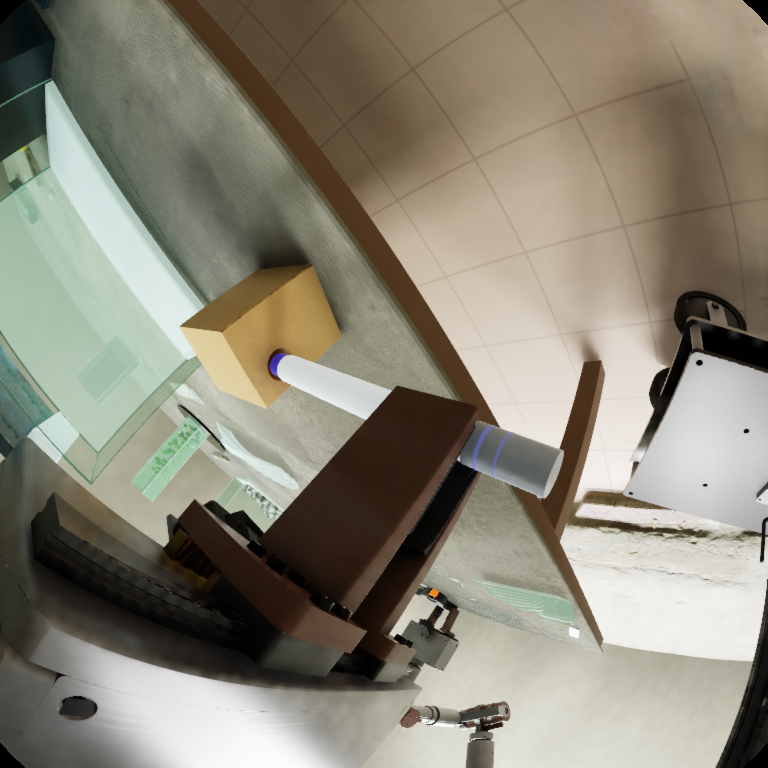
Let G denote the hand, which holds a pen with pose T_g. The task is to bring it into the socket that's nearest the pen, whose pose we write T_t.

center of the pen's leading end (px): [279, 364]
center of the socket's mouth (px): [281, 364]
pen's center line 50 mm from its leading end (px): [348, 393]
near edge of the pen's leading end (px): [270, 362]
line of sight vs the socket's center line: 38°
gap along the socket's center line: 3.5 mm
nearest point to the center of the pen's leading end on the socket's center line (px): [285, 365]
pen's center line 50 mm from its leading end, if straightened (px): [357, 381]
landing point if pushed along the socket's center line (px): [275, 363]
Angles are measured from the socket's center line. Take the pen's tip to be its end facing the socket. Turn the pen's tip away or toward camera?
toward
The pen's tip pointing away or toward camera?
away
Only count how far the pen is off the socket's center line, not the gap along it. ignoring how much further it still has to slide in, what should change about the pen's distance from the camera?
make it farther
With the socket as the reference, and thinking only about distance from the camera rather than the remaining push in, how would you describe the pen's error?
Closer to the camera than the target
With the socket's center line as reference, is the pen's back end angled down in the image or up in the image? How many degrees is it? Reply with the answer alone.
down, 6°
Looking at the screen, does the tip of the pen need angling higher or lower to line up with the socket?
Lower
